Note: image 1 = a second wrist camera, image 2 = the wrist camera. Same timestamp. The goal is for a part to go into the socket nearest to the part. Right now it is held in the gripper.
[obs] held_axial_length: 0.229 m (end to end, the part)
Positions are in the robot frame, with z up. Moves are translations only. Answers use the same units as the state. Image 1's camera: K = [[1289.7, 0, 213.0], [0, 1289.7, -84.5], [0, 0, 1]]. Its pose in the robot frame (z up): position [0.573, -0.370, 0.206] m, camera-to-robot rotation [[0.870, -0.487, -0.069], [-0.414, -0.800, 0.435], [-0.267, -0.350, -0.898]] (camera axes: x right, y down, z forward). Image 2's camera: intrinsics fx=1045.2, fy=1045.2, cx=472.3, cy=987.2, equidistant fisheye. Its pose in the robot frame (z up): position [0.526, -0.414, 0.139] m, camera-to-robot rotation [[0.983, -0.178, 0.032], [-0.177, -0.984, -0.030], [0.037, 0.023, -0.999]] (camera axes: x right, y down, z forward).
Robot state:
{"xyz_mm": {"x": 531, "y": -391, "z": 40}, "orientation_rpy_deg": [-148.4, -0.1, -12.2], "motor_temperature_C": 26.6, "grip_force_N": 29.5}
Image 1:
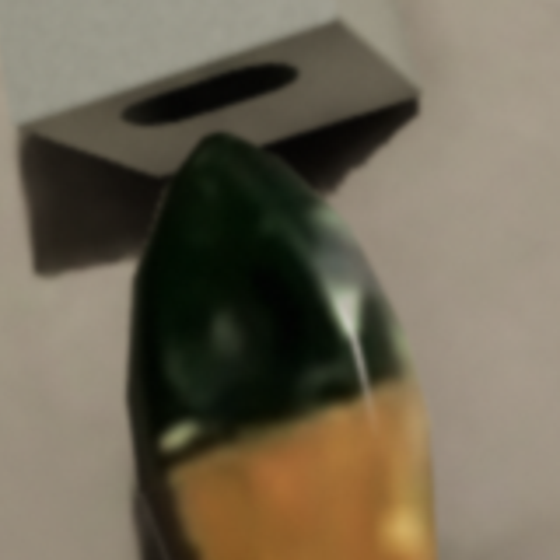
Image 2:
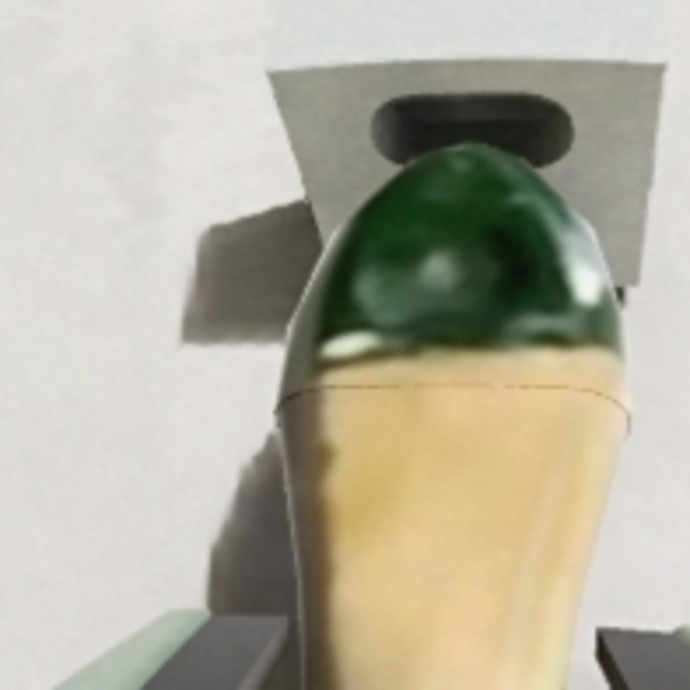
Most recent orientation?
[-148.4, -0.1, -12.2]
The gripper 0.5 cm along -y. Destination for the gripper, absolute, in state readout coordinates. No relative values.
{"x": 531, "y": -396, "z": 40}
